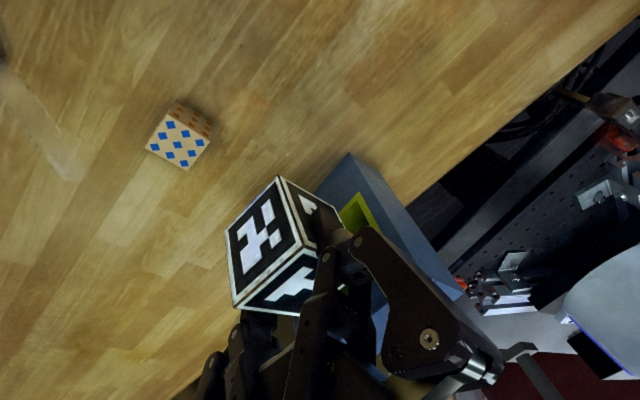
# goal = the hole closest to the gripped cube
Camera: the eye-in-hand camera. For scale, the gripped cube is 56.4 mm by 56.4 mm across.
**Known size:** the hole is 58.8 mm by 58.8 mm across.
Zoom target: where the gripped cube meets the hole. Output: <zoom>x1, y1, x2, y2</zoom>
<zoom>210, 120, 470, 380</zoom>
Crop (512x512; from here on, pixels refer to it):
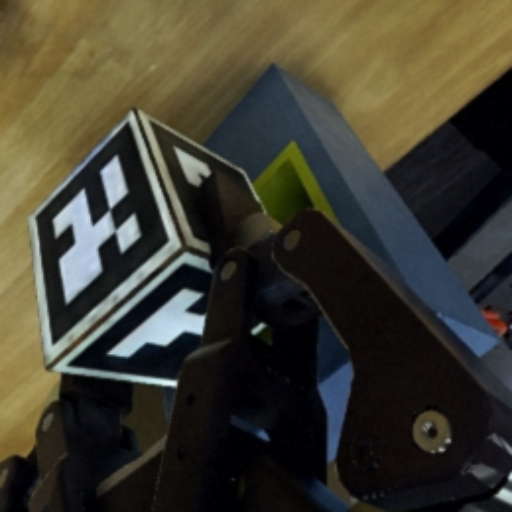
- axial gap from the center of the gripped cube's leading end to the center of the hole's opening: 12 mm
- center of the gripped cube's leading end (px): (217, 274)
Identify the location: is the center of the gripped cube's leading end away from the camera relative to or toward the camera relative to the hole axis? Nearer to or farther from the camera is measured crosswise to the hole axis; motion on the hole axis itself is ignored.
away
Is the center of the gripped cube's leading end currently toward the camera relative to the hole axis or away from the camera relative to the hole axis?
away
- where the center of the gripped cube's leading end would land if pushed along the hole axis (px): (241, 283)
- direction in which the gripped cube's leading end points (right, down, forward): [0.64, 0.37, 0.67]
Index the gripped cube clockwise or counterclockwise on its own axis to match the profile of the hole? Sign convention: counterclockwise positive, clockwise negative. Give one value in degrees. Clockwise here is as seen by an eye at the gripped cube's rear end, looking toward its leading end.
0
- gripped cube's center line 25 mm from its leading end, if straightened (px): (159, 252)
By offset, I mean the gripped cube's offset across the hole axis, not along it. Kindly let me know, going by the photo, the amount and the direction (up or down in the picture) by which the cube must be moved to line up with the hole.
Up, 10 mm
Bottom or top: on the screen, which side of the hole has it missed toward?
bottom
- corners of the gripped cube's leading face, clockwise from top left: (146, 258), (244, 170), (310, 294), (185, 389)
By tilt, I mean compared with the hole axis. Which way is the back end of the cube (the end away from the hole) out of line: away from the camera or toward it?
Toward it
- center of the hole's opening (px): (260, 261)
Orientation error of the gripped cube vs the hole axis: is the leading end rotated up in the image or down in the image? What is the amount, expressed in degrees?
0°
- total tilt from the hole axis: 12°
